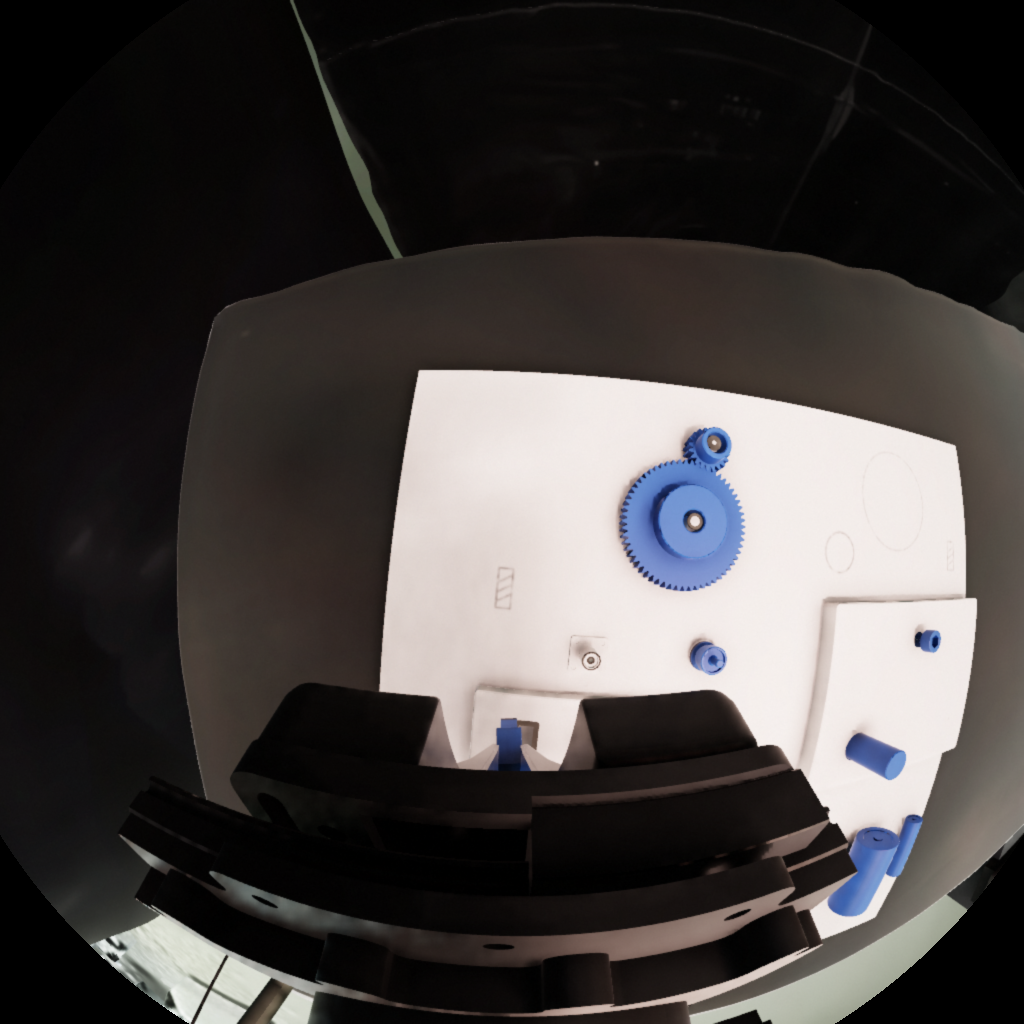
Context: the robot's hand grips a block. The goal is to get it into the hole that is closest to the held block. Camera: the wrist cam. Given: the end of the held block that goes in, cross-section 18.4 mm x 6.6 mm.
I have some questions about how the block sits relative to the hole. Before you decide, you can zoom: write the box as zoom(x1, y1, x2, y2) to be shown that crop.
zoom(430, 620, 610, 800)
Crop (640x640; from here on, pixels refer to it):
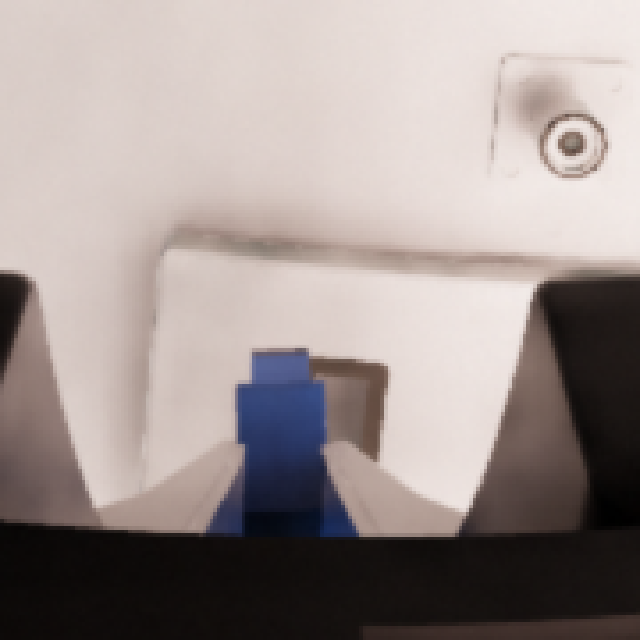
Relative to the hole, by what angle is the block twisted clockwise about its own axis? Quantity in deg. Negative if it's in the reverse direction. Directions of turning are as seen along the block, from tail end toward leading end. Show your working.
Across its leading end, its midline runs from [254, 415] to [311, 413]
Matched to the hole, that would run from [254, 412] to [311, 416]
So it's rolled about 7° counterclockwise
Final answer: -7
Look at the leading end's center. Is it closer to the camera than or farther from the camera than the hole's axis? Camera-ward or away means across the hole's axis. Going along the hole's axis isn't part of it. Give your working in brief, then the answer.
Leading end at [282, 414], hole at [333, 442]
Gap along the axis ≈ 21.0 mm
Pushed straight in, it lands at [297, 357]
Its miss has a component of 76.7 px closer to the camera
Scale that way ≈ 6.87 px/mm
Offset = 76.7 / 6.87 = 11.2 mm
Final answer: Closer
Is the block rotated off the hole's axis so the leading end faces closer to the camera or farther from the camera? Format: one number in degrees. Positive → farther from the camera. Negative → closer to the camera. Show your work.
If it were straight, the block would be seen about 22° from end-on
It's seen about 33° from end-on
Its tail end leans 33 - 22 = 11° farther from the camera, so its leading end points closer to the camera
Final answer: -11
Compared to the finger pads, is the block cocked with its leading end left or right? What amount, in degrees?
Left, 1 degree
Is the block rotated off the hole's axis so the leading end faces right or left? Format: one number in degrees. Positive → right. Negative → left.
-7
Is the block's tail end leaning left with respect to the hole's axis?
No
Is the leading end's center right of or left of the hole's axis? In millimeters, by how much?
Left, 6.8 mm
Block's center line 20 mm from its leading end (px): [283, 513]
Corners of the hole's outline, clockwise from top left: [311, 373], [369, 379], [354, 509], [297, 503]
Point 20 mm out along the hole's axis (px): [323, 503]
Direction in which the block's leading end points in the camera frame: [-0.01, -0.04, 1.00]
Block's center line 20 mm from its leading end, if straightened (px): [265, 480]
